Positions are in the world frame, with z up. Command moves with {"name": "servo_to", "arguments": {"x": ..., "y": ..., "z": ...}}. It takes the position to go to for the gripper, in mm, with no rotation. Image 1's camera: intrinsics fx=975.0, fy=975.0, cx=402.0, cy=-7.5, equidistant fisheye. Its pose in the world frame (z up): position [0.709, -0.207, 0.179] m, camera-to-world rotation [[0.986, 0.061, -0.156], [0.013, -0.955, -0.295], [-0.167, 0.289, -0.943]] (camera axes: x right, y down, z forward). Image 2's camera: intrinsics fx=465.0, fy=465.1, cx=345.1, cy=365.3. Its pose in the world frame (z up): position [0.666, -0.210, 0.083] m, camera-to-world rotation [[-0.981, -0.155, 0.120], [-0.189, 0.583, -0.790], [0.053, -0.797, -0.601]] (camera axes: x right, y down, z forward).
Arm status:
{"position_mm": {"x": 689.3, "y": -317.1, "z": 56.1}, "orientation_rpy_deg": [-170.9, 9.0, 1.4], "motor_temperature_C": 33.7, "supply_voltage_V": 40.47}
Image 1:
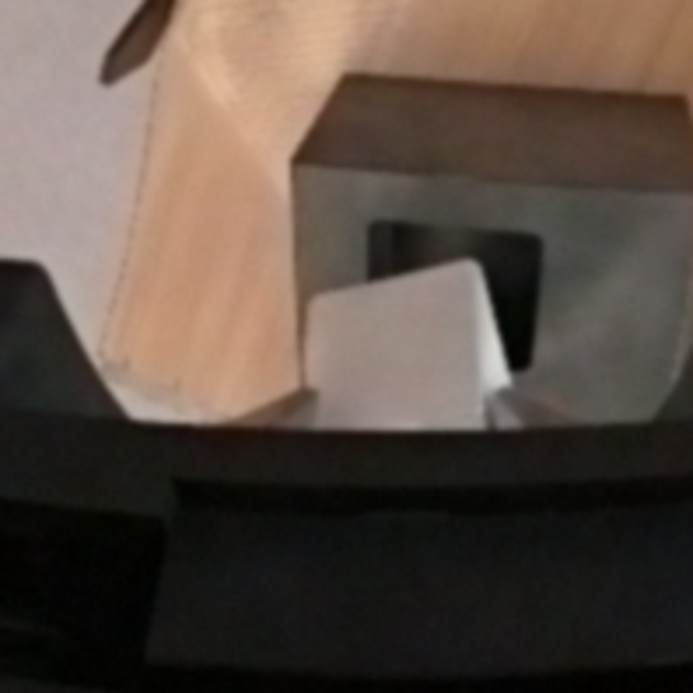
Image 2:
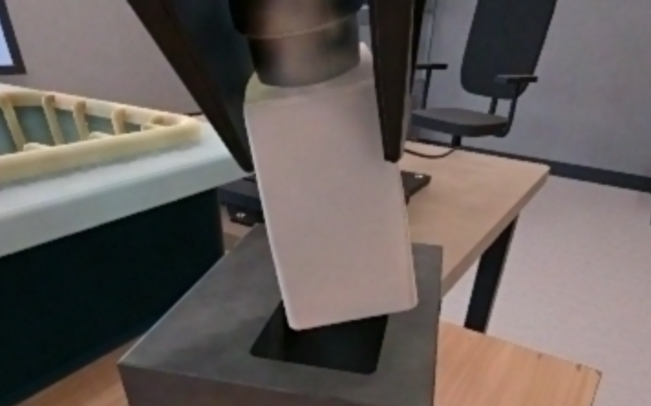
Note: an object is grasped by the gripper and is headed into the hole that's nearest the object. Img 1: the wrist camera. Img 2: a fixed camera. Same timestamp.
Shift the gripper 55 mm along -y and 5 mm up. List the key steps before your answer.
Now at {"x": 689.3, "y": -317.1, "z": 56.1}
Move by {"x": 0.0, "y": -55.0, "z": 5.0}
x: 689.3 + 0.0 = 689.3
y: -317.1 - 55.0 = -372.1
z: 56.1 + 5.0 = 61.1
Answer: {"name": "servo_to", "arguments": {"x": 689.3, "y": -372.1, "z": 61.1}}
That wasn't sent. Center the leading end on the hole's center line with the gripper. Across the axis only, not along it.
{"name": "servo_to", "arguments": {"x": 695.2, "y": -314.1, "z": 56.1}}
